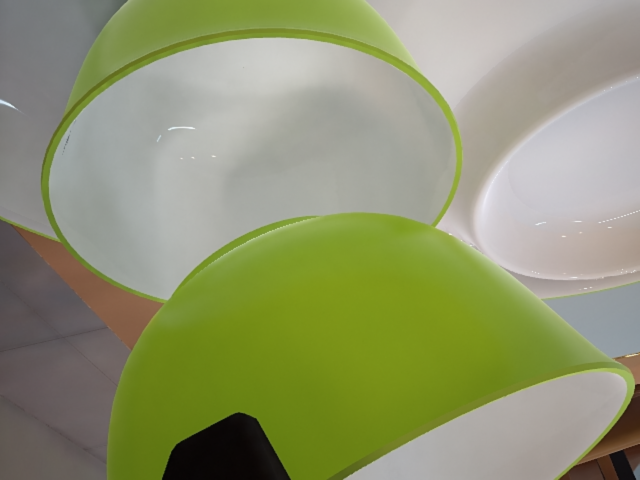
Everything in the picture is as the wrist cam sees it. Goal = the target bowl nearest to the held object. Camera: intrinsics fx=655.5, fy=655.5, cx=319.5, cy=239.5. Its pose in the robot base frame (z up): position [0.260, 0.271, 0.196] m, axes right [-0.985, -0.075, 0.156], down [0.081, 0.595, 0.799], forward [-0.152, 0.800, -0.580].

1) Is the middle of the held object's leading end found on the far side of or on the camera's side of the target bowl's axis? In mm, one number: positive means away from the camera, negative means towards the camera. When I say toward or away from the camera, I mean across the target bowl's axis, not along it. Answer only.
7
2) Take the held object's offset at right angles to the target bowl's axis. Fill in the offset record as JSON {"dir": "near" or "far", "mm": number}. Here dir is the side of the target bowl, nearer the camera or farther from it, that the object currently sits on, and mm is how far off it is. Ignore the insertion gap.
{"dir": "far", "mm": 7}
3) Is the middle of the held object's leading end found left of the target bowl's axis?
yes
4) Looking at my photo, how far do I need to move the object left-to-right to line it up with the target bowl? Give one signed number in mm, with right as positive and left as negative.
+1 mm
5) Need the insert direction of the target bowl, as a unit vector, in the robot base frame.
[0.00, 0.00, -1.00]
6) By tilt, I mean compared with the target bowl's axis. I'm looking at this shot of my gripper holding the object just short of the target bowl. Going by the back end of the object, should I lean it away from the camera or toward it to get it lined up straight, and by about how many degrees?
Away from the camera, 3.2°
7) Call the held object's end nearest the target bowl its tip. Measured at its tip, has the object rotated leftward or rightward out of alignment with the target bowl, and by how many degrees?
Leftward, 17.3°
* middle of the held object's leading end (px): (272,300)
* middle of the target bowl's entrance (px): (262,204)
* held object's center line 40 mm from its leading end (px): (342,431)
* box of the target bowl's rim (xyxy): [50, 39, 454, 307]
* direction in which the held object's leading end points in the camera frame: [-0.44, -0.69, 0.57]
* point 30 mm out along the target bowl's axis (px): (274,296)
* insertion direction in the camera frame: [-0.16, -0.80, 0.58]
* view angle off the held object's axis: 57.6°
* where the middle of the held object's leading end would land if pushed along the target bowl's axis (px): (261,220)
